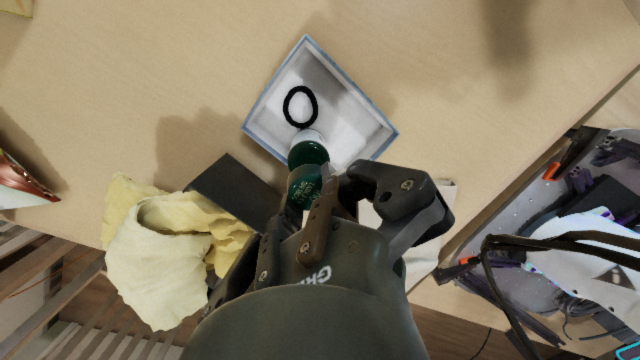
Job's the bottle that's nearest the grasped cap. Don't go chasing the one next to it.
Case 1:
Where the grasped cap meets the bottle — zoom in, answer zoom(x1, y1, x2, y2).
zoom(250, 140, 350, 240)
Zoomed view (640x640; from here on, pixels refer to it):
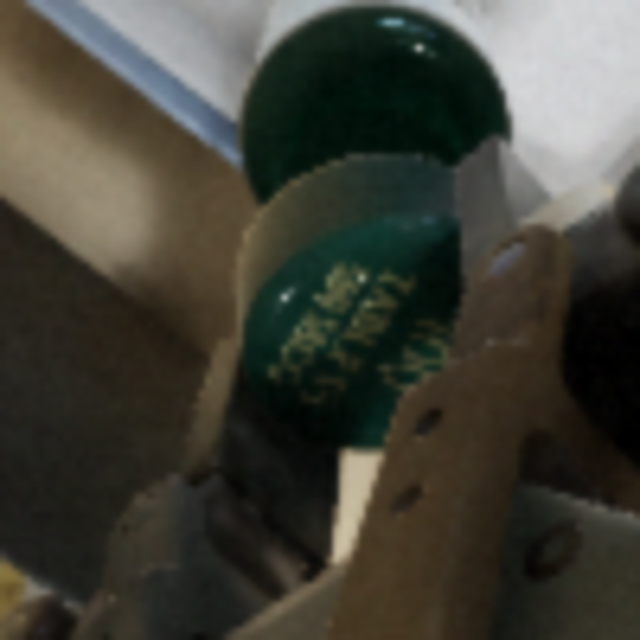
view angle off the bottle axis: 23°
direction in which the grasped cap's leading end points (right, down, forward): [-0.20, -0.58, 0.79]
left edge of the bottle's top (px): [280, 195]
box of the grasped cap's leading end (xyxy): [234, 150, 509, 374]
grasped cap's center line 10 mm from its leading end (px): [386, 313]
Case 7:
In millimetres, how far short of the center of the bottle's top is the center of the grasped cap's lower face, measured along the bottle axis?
Hard to tell from this far: probably 18 to 39 mm. A closer look would settle it.
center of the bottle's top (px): [375, 196]
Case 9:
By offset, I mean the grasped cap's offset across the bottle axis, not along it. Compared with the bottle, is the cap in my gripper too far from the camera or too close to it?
It's too close to the camera.
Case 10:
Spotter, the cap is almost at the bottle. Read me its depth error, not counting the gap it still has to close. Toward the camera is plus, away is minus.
+1.9 mm
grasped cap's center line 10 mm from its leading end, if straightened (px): [374, 302]
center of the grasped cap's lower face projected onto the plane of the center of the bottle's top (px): [375, 186]
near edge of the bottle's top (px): [375, 106]
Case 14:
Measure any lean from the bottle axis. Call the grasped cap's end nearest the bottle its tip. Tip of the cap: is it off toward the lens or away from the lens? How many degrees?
Toward the lens, 11°
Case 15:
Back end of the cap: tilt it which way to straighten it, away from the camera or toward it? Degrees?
Toward the camera, 11°
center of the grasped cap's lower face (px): [374, 269]
